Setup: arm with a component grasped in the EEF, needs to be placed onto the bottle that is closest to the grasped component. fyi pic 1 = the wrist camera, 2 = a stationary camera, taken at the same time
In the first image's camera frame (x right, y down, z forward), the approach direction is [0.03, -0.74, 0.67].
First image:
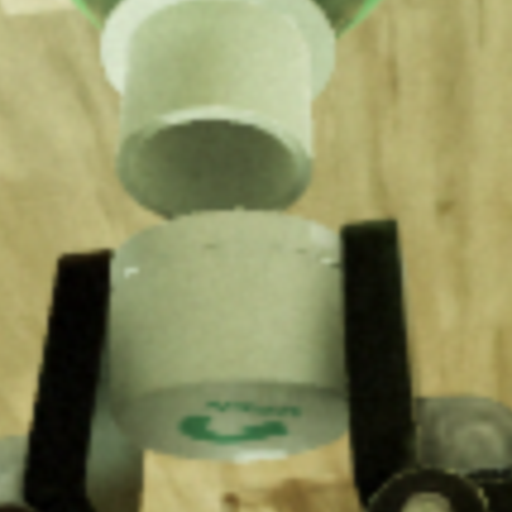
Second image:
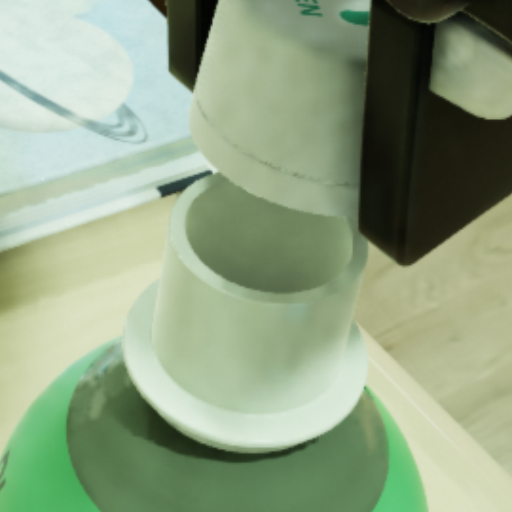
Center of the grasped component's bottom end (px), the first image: (232, 269)
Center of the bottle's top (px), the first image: (214, 173)
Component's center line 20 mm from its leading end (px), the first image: (237, 419)
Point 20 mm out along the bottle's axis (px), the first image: (209, 308)
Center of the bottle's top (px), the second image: (269, 231)
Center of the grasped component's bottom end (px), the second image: (310, 141)
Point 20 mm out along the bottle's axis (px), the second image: (295, 105)
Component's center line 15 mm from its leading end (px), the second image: (339, 37)
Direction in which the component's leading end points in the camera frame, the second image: [-0.22, 0.86, 0.47]
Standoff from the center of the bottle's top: 11.2 mm
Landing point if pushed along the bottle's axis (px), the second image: (295, 209)
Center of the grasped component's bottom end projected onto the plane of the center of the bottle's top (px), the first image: (234, 197)

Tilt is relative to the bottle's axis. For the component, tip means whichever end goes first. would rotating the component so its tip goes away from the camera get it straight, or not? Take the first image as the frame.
yes

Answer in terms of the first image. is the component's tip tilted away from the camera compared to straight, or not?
no

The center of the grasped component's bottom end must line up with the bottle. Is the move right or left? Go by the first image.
Left

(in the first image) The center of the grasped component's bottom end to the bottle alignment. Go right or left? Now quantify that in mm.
Left, 2.7 mm

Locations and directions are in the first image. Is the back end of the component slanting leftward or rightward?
It slants rightward.

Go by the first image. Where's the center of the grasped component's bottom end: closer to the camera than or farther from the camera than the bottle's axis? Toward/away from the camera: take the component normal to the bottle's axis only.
Farther

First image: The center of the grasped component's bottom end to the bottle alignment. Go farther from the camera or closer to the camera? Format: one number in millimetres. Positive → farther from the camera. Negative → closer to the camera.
-5.2

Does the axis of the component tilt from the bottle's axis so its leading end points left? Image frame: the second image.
Yes

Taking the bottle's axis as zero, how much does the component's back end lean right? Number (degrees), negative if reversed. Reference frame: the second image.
3
